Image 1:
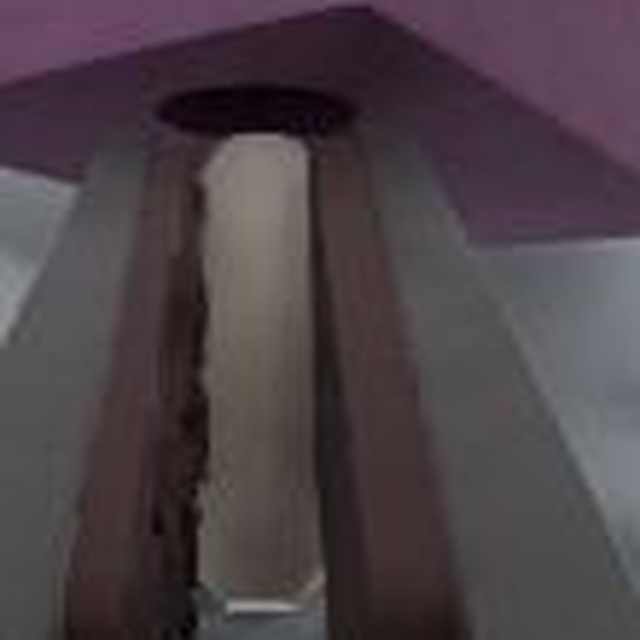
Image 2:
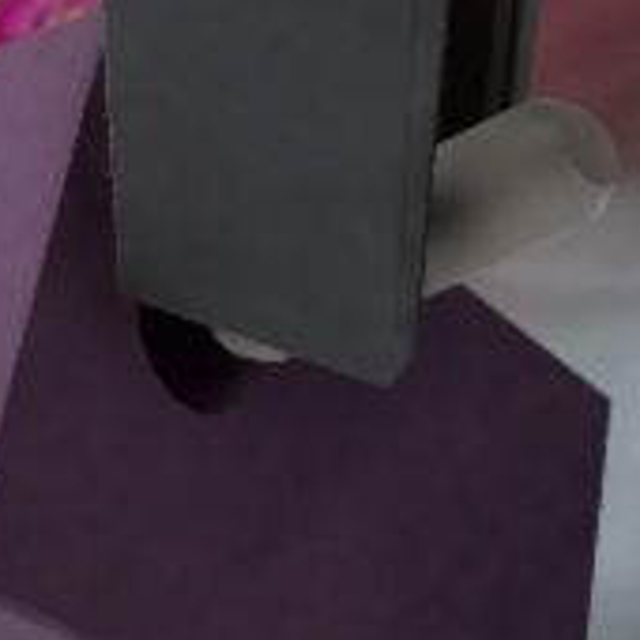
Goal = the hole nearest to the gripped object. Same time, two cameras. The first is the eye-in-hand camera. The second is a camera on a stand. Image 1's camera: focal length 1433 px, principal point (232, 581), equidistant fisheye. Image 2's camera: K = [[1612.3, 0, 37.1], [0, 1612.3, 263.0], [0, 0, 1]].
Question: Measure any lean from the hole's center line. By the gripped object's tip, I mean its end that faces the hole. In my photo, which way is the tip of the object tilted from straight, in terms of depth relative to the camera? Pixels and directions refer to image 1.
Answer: Away from the camera
